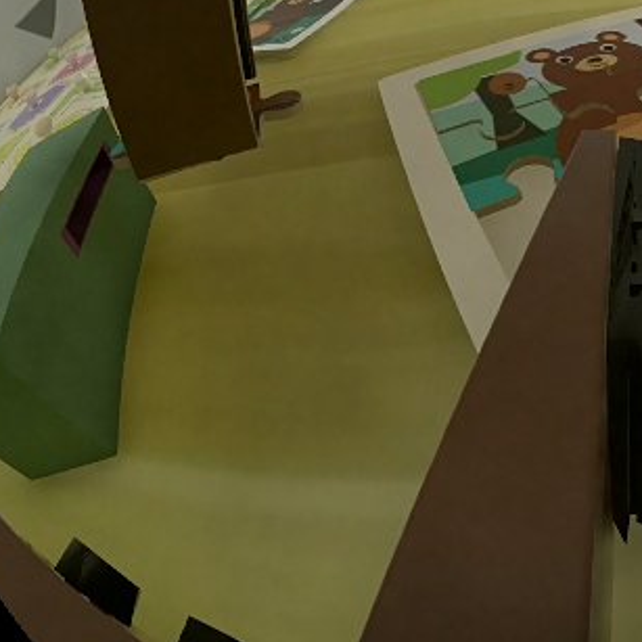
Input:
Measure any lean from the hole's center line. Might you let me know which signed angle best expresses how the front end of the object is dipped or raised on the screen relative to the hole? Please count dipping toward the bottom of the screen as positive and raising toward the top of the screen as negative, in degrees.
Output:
-6°
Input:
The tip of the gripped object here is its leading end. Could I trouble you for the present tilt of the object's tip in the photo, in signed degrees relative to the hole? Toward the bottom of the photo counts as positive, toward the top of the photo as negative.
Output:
-6°
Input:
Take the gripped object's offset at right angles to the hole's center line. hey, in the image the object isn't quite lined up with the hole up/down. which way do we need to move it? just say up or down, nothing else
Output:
down
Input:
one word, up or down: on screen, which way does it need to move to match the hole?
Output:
down
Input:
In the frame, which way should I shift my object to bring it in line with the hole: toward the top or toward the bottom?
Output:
bottom
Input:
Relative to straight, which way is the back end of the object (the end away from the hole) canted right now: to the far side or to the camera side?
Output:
Far side
